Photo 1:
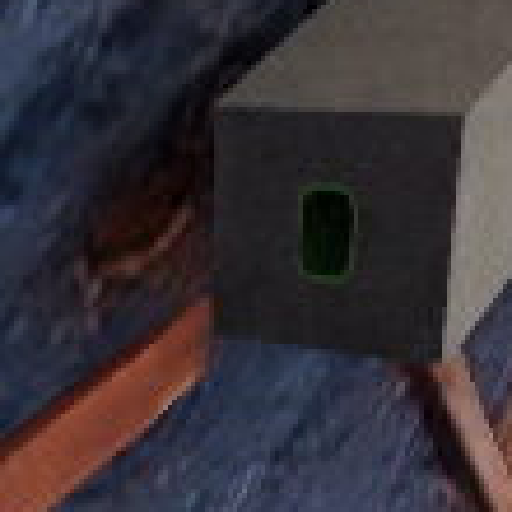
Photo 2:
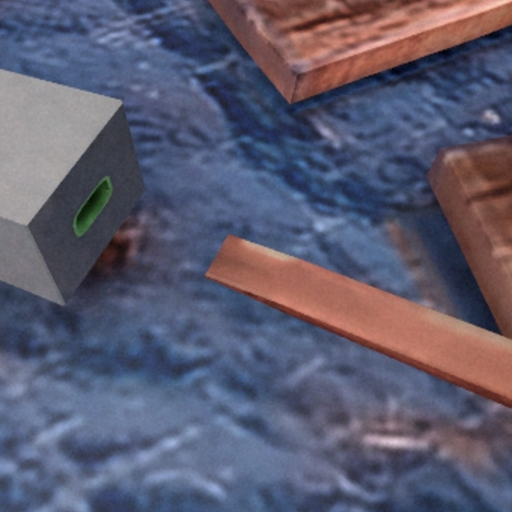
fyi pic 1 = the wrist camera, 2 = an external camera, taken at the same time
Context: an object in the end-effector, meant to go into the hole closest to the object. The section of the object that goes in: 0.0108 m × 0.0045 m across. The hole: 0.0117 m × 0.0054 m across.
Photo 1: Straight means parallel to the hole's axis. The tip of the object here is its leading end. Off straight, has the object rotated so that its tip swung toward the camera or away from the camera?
Toward the camera

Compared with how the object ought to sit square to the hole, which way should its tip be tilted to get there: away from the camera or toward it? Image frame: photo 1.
Away from the camera

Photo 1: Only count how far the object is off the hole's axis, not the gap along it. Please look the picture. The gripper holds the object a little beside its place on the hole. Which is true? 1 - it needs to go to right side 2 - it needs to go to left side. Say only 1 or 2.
1

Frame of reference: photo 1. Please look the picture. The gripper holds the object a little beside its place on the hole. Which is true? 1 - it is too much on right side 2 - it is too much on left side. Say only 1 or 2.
2

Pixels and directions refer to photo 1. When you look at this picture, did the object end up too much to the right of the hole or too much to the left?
left

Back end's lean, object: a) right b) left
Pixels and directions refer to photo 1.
b

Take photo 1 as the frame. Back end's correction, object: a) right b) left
a

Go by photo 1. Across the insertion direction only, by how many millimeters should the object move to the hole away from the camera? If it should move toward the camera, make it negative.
-2.4 mm
